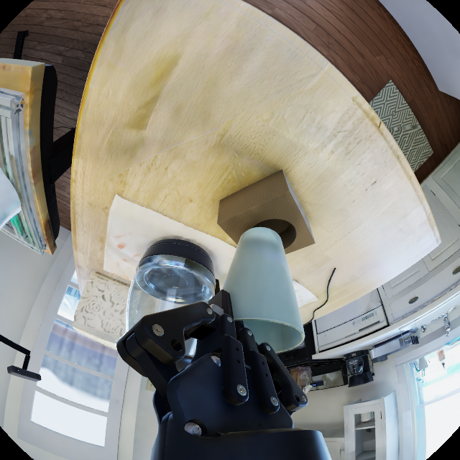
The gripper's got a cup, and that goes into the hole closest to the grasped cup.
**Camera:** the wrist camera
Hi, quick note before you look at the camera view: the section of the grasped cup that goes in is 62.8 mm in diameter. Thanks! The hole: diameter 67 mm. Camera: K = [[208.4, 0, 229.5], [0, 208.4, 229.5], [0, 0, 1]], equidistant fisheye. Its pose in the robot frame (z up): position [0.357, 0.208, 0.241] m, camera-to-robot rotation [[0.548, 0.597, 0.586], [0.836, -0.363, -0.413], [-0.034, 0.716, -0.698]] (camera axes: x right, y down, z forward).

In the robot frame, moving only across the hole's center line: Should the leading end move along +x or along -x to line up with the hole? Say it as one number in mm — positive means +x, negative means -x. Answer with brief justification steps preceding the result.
Move right ≈ 16.6 mm, along [0.37, 0.93, 0.00]
Move to the far side ≈ 11.1 mm, along [0.93, -0.37, 0.00]
x: 16.6 × 0.37 + 11.1 × 0.93 = 16.5 mm
Answer: 16.5

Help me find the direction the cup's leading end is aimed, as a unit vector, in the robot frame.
[0.14, 0.02, -0.99]

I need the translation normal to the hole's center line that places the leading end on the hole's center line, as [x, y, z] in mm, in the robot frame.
[16.4, 11.4, 0.0]

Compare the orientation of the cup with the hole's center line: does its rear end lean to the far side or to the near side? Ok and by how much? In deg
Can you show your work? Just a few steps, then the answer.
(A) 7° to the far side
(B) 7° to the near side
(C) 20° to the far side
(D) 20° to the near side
Leading end at (260, 243)
50 mm back along its center line: (259, 274)
If it were straight, that would be at (263, 277)
The difference has a component of 3.0 px to the near side
At about 0.47 px/mm, that's 3.0 / 0.47 = 6.4 mm
Its rear end leans asin(6.4 / 50) = 7° that way, so its leading end points to the far side
Answer: B

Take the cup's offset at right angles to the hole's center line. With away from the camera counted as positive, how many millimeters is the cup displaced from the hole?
-11.1 mm
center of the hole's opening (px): (272, 237)
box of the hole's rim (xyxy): [247, 218, 296, 252]
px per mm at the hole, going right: 0.7
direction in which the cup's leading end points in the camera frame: [0.13, -0.63, 0.77]
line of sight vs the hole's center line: 48°
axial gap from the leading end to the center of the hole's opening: 18.4 mm
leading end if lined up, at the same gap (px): (273, 247)
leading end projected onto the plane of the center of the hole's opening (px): (259, 232)
